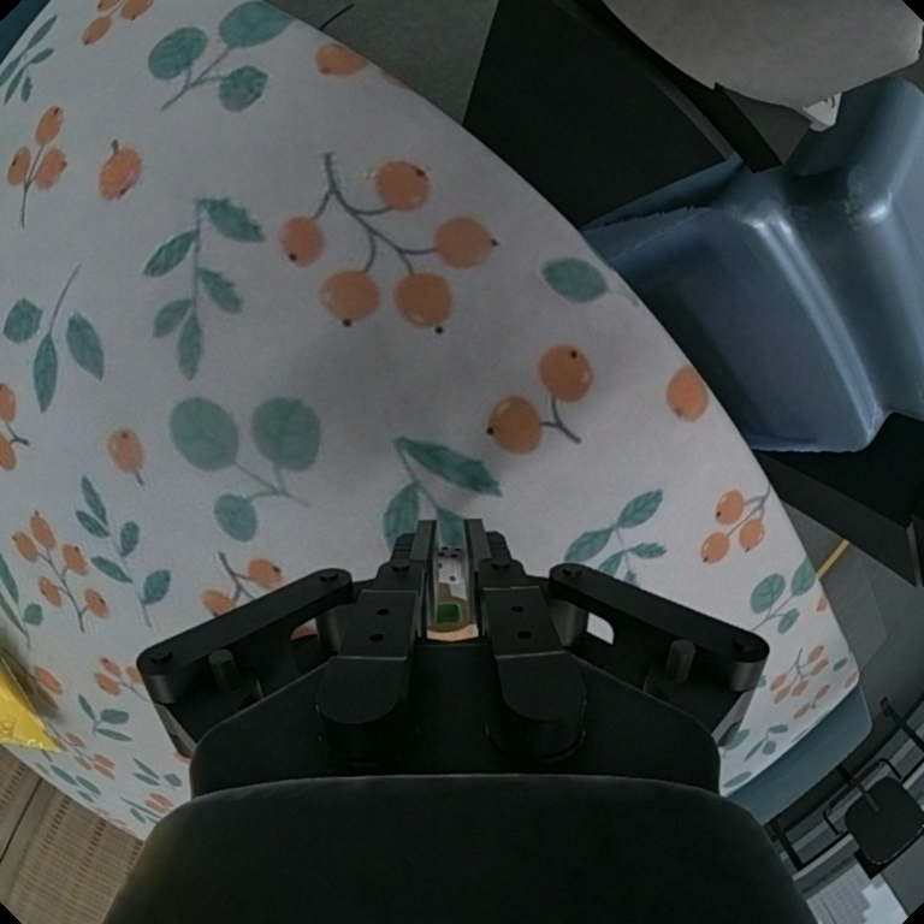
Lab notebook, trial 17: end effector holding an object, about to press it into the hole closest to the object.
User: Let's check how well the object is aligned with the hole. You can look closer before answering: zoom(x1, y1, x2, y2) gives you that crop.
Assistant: zoom(380, 540, 510, 670)
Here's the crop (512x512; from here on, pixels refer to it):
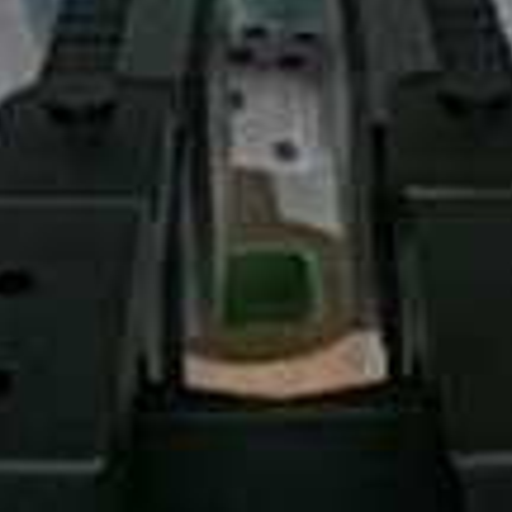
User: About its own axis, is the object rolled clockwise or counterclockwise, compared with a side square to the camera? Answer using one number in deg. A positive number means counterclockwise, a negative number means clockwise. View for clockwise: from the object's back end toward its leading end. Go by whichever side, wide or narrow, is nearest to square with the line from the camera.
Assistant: -17
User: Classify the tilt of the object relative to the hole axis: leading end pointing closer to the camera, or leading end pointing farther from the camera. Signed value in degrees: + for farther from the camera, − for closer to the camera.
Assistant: -2
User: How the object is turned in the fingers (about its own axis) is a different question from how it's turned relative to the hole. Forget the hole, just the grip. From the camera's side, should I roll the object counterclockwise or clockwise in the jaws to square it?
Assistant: counterclockwise
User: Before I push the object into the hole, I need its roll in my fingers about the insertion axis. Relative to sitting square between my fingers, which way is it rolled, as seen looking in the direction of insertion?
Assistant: Clockwise
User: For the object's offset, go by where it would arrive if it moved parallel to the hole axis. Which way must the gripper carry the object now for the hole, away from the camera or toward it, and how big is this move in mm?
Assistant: Toward the camera, 2.1 mm.
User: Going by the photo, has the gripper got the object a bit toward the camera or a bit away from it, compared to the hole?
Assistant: A bit away from the camera, 2.1 mm.
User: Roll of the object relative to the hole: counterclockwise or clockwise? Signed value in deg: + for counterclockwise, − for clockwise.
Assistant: -20
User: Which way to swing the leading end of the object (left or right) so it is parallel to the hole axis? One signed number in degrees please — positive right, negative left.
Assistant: 0
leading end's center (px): (277, 146)
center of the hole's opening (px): (252, 287)
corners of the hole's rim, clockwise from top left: (191, 255), (306, 249), (317, 320), (195, 327)
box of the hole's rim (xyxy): [191, 249, 317, 327]
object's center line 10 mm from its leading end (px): (274, 55)
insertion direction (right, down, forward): [0.01, 0.95, 0.31]
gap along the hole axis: 15.3 mm
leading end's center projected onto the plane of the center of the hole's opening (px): (280, 273)
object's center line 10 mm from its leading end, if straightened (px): (275, 56)
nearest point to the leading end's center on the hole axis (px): (248, 159)
